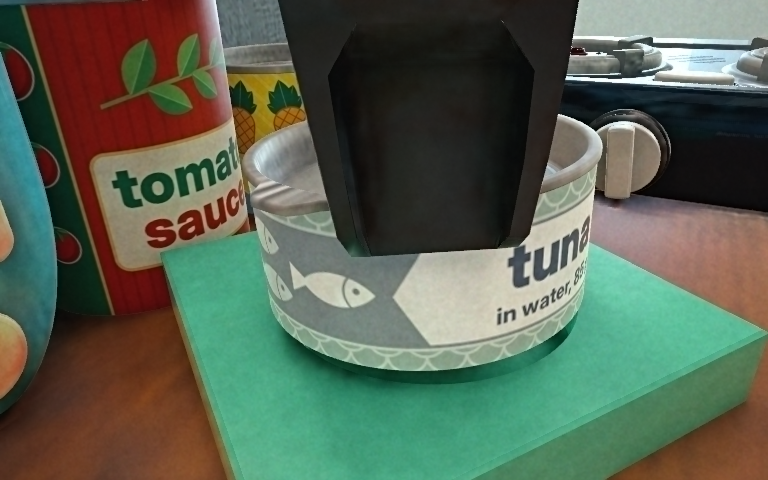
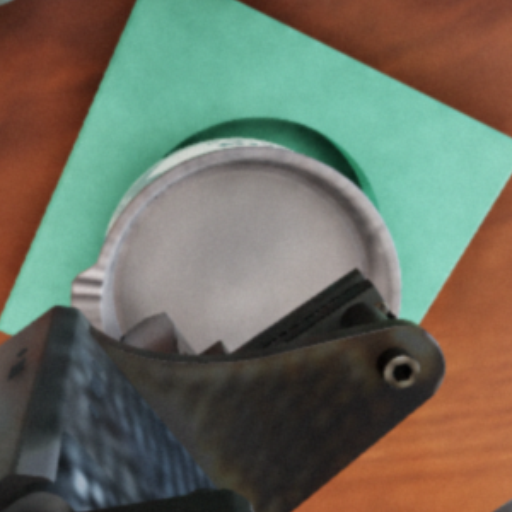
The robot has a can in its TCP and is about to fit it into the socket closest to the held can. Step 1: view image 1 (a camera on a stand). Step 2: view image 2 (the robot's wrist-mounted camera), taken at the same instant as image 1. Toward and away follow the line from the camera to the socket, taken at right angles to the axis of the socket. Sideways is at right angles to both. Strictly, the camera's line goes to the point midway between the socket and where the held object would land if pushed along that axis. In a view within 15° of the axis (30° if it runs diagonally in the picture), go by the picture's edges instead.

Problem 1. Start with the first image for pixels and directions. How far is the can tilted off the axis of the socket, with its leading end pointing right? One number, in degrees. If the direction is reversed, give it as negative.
2
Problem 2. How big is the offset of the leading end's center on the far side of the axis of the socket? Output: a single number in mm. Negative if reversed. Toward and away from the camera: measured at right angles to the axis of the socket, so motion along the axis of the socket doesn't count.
-7
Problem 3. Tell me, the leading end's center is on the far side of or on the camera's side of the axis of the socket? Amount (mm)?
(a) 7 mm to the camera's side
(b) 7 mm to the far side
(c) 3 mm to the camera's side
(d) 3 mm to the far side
a
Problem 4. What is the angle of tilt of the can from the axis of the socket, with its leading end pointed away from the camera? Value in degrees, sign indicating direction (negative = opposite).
-1
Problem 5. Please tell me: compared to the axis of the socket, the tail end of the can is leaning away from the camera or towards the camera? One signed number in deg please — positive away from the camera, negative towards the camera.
1
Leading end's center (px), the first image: (422, 274)
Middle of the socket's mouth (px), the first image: (426, 286)
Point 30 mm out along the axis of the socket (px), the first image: (428, 163)
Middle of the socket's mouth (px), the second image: (252, 249)
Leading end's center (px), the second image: (230, 269)
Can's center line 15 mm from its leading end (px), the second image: (237, 285)
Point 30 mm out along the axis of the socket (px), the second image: (273, 284)
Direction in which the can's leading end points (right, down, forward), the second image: [0.01, -0.28, 0.96]
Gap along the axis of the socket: 8 mm
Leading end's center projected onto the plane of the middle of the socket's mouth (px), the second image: (226, 261)
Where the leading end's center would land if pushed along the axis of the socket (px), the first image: (422, 303)
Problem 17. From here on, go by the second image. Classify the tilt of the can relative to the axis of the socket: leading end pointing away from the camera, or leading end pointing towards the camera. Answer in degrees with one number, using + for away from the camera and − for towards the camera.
2
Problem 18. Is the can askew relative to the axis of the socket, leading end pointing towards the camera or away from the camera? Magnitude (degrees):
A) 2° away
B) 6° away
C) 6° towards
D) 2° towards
A
